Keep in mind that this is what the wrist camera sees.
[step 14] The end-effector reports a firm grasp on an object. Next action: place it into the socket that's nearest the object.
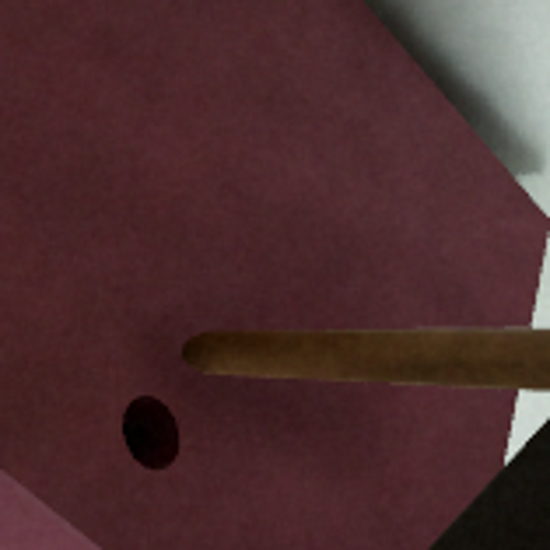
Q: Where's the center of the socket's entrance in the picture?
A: (151, 432)
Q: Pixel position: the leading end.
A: (192, 351)
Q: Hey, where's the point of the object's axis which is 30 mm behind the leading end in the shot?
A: (453, 357)
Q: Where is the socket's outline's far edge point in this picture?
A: (176, 422)
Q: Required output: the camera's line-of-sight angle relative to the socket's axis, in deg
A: 46 degrees
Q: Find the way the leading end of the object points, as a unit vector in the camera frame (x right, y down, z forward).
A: [-0.83, 0.05, 0.56]
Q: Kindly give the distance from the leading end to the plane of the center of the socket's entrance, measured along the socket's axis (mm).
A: 1.7 mm
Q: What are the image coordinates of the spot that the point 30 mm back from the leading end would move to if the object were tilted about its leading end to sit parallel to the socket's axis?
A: (444, 253)
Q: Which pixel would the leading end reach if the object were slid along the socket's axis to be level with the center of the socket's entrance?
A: (179, 357)
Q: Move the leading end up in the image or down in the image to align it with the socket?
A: down
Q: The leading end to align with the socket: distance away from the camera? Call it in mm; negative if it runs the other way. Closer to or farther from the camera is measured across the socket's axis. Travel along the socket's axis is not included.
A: -6.8
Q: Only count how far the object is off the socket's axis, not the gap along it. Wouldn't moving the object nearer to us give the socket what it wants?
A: Yes
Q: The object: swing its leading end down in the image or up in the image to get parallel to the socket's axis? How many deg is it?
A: down, 16 degrees
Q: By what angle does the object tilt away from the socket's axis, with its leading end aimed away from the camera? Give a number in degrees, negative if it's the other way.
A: 5
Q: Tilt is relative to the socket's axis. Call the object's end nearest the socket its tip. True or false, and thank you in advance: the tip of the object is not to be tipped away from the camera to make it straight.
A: True
